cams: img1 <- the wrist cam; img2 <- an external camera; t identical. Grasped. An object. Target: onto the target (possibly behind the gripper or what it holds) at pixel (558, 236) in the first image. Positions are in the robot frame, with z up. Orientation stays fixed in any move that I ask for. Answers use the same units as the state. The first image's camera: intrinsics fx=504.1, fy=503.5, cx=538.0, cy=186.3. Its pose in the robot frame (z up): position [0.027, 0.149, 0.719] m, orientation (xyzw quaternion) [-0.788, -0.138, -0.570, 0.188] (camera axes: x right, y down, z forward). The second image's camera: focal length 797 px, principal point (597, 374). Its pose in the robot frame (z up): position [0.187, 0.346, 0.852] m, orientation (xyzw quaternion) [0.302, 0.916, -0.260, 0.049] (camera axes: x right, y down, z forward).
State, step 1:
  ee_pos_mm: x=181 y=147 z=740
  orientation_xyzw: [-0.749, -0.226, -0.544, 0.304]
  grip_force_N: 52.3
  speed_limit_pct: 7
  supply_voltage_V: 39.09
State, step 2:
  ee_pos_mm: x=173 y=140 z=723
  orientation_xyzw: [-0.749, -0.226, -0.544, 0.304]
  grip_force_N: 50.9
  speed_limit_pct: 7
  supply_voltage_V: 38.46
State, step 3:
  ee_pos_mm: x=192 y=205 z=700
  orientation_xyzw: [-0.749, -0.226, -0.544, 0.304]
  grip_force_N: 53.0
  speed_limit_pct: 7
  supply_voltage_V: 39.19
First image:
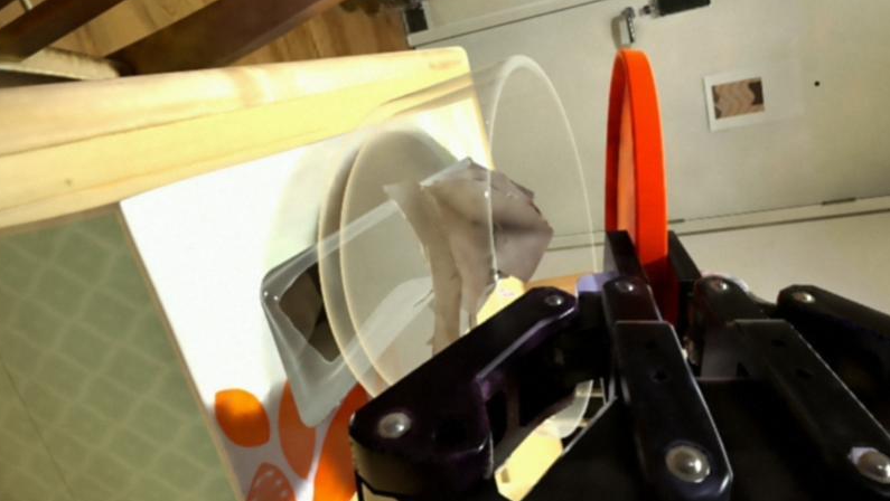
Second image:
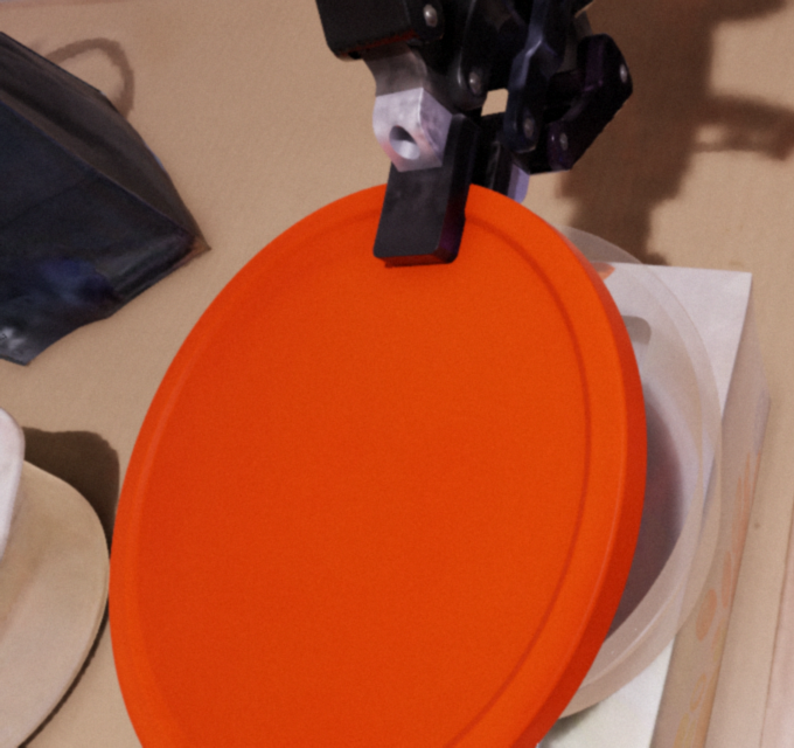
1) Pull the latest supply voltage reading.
39.19 V
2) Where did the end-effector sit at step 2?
x=173 y=140 z=723
